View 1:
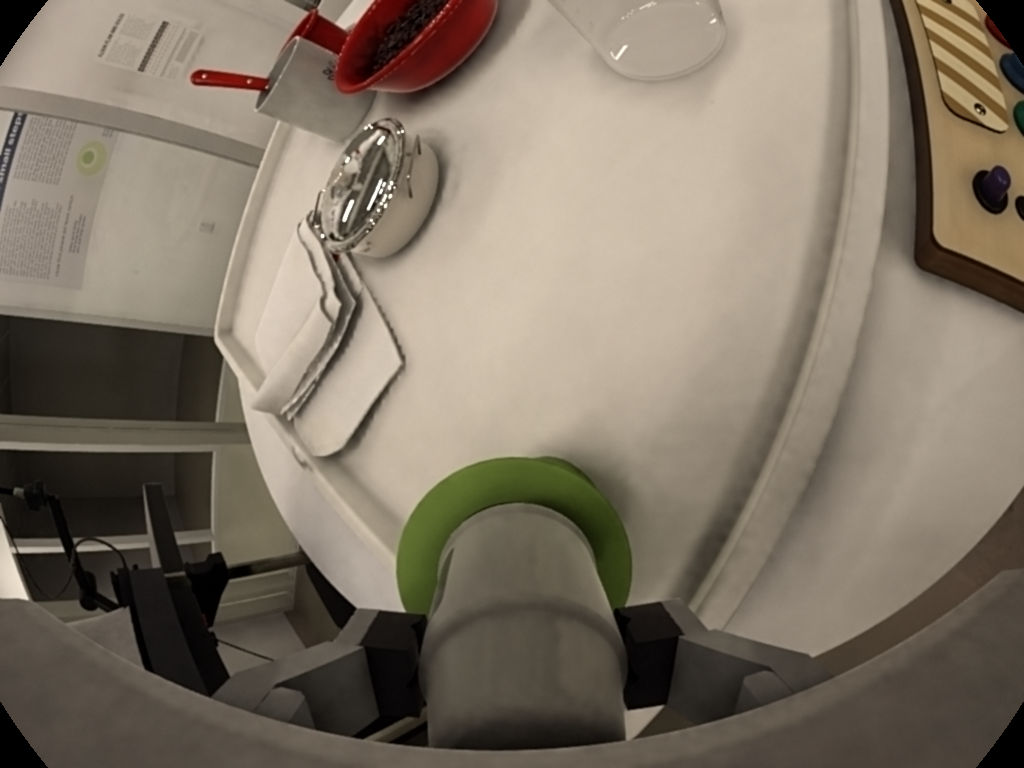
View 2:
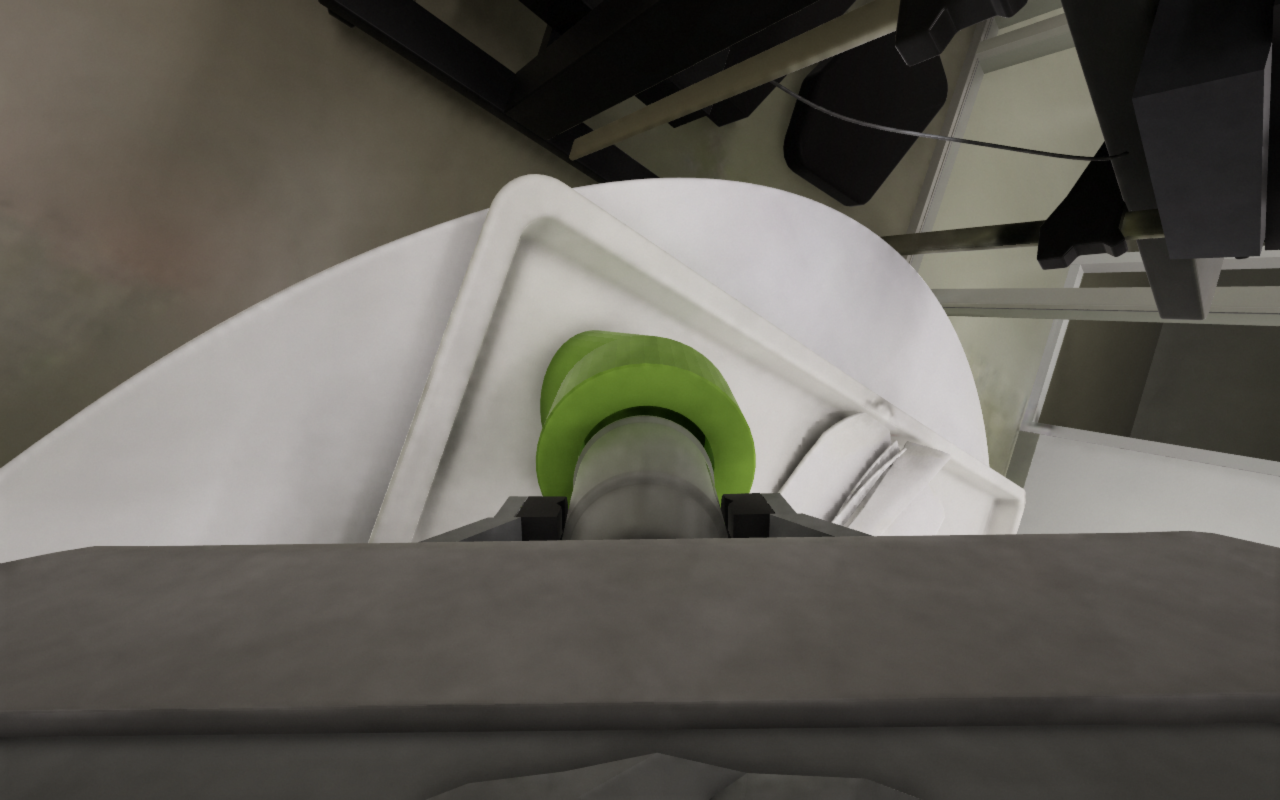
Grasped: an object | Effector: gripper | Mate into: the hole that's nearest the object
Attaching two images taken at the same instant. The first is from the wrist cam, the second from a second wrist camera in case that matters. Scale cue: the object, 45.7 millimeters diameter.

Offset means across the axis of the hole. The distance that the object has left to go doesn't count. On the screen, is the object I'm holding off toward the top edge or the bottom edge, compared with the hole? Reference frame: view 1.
top
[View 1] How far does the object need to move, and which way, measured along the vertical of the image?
1.4 mm toward the bottom
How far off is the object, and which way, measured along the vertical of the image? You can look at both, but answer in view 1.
1.4 mm toward the top
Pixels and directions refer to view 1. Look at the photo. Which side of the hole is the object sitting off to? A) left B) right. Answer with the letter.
B
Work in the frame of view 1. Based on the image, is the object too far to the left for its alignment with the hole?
No
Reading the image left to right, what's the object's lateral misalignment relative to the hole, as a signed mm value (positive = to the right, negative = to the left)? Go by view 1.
+0.8 mm
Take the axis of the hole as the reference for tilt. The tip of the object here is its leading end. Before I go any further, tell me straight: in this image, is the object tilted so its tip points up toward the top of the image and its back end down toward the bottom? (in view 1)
Yes
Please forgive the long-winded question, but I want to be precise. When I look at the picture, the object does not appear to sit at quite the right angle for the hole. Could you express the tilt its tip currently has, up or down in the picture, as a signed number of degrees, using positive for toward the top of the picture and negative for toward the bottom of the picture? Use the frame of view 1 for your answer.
+12°
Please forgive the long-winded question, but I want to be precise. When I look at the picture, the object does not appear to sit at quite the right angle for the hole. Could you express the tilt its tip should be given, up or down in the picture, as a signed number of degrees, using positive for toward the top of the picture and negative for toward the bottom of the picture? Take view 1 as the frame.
-12°
